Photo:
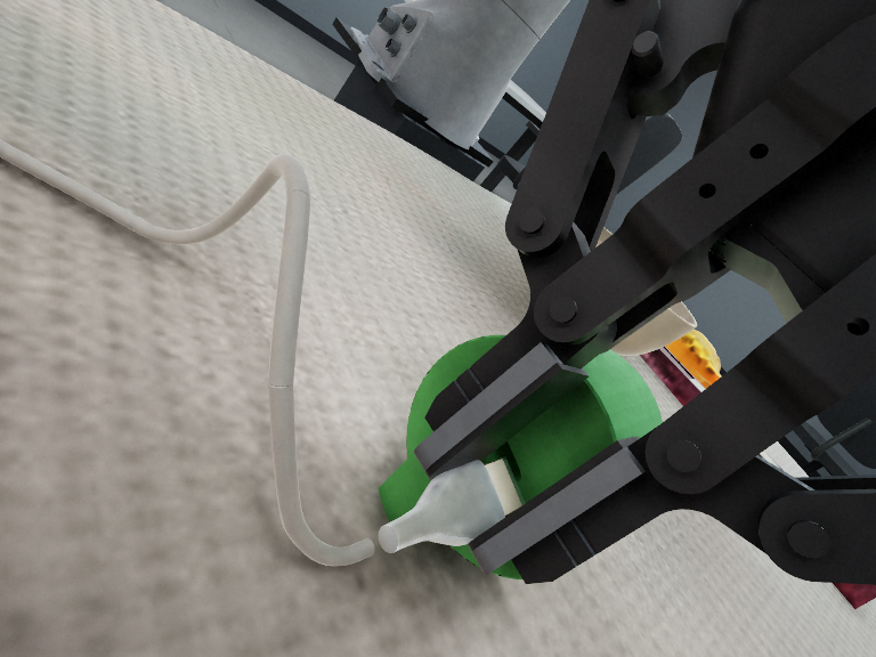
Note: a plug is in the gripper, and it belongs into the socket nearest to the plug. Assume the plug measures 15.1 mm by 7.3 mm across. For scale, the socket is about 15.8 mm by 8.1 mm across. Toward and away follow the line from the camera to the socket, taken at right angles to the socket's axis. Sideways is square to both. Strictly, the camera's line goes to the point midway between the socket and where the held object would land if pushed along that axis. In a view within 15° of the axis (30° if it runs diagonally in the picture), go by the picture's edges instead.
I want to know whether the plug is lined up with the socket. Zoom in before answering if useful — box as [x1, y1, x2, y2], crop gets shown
[370, 300, 660, 590]
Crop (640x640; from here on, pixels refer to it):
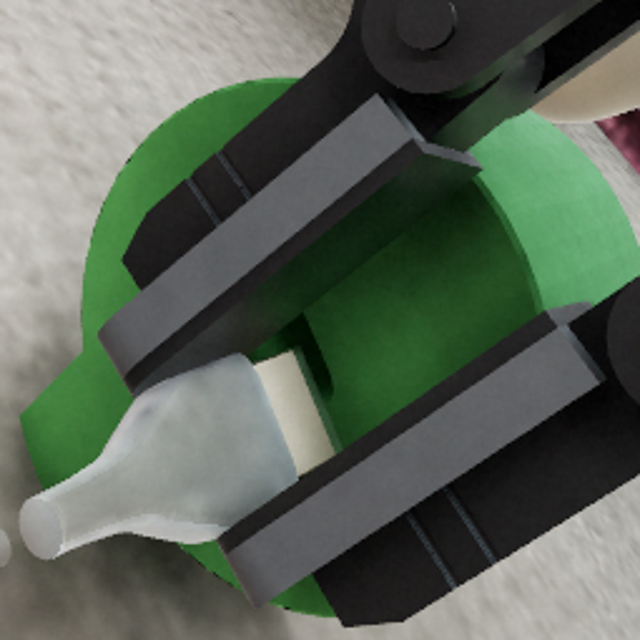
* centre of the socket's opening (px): [283, 342]
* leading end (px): [312, 401]
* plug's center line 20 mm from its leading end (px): [209, 449]
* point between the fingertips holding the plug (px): [265, 412]
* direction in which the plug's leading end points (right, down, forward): [0.60, 0.00, 0.80]
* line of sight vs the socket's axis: 31°
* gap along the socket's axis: 0.21 cm
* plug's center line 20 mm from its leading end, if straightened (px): [213, 445]
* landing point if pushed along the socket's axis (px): [321, 397]
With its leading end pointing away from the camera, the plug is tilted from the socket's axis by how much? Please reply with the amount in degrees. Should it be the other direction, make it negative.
-2
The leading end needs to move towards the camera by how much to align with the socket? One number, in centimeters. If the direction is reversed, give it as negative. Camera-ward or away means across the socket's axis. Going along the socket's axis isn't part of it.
-0.20
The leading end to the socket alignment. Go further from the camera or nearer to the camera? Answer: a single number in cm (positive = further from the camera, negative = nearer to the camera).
0.20
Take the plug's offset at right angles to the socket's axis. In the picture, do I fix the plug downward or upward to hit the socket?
Fix it upward in the picture.
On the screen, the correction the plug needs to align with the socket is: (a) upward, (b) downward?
(a) upward
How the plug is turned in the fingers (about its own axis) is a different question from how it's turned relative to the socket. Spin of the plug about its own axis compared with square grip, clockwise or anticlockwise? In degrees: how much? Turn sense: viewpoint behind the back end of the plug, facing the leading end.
14° clockwise
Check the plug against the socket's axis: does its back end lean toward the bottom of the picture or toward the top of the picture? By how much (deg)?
1° down
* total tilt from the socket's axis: 2°
